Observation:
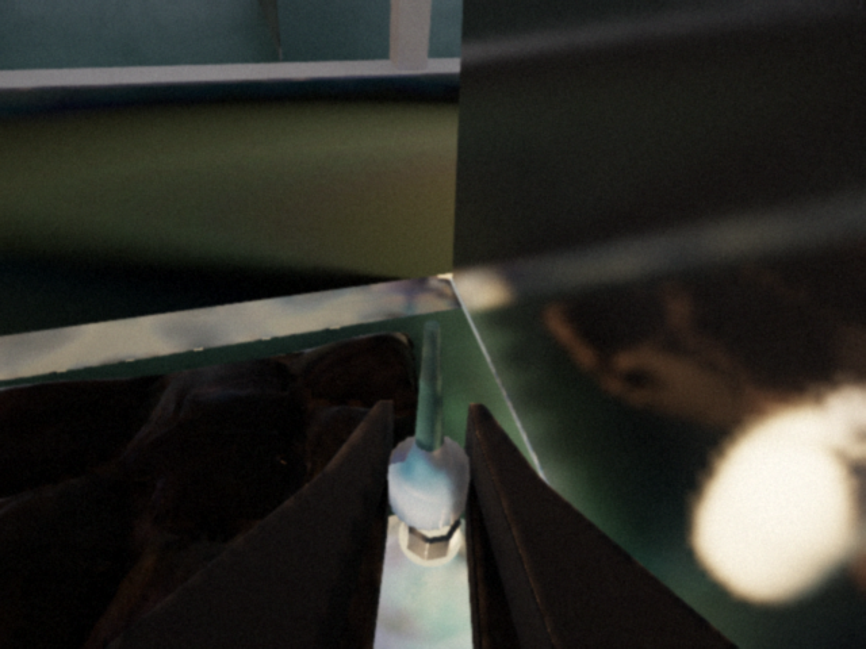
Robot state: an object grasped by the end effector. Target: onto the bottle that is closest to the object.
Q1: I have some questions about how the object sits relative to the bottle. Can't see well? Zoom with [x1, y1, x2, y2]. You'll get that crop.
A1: [300, 330, 600, 630]
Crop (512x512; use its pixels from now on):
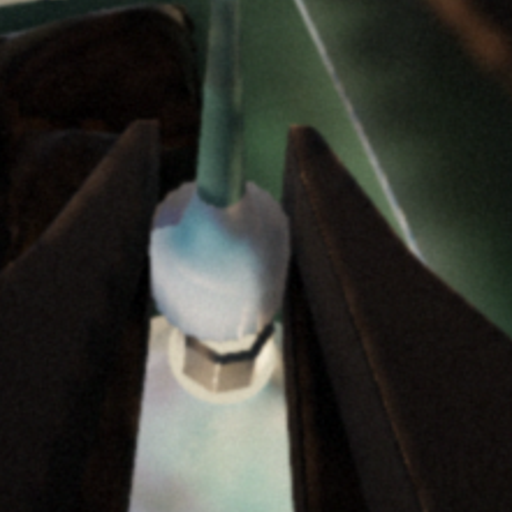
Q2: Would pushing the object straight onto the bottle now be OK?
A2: No. Swing the object's tail end 3 deg right, pivoting on its leading end. Shift the object 1.7 mm right and 1.9 mm to the far side. Then guide it straight on.
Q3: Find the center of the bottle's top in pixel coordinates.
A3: (226, 319)
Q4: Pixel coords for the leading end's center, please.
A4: (218, 279)
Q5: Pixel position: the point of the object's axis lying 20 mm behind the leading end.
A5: (220, 178)
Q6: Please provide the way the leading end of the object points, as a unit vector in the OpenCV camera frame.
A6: [-0.02, 0.73, 0.68]
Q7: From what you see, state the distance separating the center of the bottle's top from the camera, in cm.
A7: 13.2 cm
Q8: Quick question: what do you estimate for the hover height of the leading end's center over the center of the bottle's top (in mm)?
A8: 12.3
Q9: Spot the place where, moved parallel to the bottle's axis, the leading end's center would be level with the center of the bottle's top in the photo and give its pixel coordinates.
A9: (211, 331)
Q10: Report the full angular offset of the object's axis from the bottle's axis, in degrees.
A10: 4
